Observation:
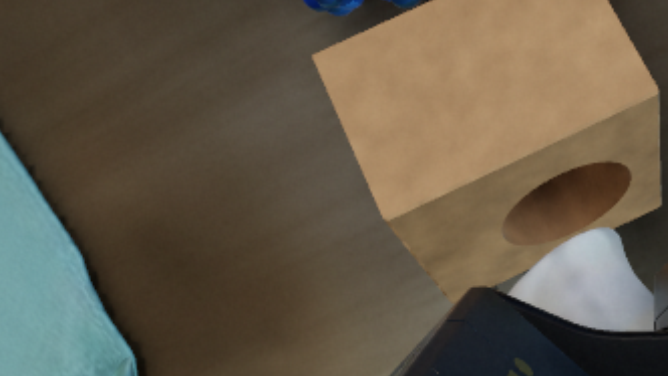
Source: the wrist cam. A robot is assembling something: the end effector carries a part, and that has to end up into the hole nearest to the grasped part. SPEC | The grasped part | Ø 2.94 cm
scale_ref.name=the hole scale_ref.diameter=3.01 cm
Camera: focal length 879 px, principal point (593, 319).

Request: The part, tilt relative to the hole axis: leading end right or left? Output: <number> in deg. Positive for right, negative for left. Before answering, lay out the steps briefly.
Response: Leading end at (555, 283)
10 mm back along its center line: (589, 322)
If it were straight, that would be at (578, 330)
The difference has a component of 13.2 px right
At about 5.49 px/mm, that's 13.2 / 5.49 = 2.4 mm
Its rear end leans asin(2.4 / 10) = 14° that way, so its leading end points left
Answer: -14
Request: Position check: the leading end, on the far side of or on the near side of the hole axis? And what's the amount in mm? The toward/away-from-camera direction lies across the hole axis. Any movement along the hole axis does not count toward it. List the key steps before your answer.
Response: Leading end at (555, 283), hole at (567, 205)
Gap along the axis ≈ 20.8 mm
Pushed straight in, it lands at (510, 192)
Its miss has a component of 37.8 px to the near side
Scale that way ≈ 2.13 px/mm
Offset = 37.8 / 2.13 = 17.7 mm
Answer: 17.7 mm to the near side
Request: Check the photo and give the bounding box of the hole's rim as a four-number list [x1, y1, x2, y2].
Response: [502, 161, 631, 245]
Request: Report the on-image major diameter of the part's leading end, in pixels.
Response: 158
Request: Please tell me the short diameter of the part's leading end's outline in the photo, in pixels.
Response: 53
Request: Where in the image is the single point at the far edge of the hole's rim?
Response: (578, 230)
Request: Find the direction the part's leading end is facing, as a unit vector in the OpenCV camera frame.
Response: [-0.63, -0.72, 0.28]
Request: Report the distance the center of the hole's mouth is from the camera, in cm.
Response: 18.7 cm
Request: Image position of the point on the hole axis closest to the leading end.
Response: (610, 289)
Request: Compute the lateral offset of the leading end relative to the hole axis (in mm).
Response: 19.9
